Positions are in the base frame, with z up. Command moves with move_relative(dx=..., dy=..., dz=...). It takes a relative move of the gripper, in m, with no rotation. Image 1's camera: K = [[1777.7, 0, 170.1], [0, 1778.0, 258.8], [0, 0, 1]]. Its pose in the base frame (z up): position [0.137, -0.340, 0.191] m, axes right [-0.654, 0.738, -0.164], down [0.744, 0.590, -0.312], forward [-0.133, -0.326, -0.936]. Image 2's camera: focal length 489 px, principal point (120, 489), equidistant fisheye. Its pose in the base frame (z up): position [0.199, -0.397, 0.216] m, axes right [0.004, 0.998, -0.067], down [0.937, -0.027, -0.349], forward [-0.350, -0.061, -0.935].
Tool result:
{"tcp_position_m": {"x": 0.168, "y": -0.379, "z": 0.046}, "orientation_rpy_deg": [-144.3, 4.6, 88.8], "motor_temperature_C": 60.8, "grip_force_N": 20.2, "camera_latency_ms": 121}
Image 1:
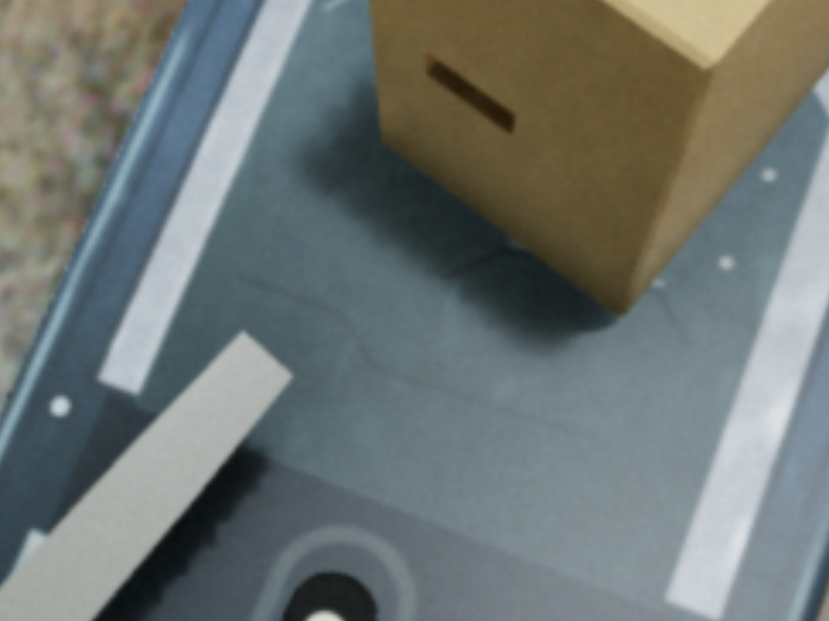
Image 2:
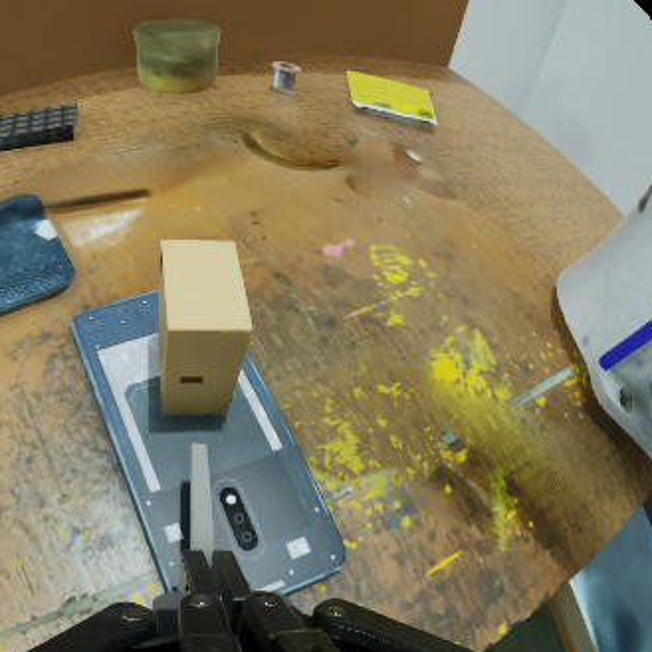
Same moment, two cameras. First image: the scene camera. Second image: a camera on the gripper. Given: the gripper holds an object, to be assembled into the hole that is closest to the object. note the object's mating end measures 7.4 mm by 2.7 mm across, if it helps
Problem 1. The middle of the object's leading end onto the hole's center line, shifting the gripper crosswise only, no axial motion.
move_relative(dx=0.000, dy=-0.001, dz=0.002)
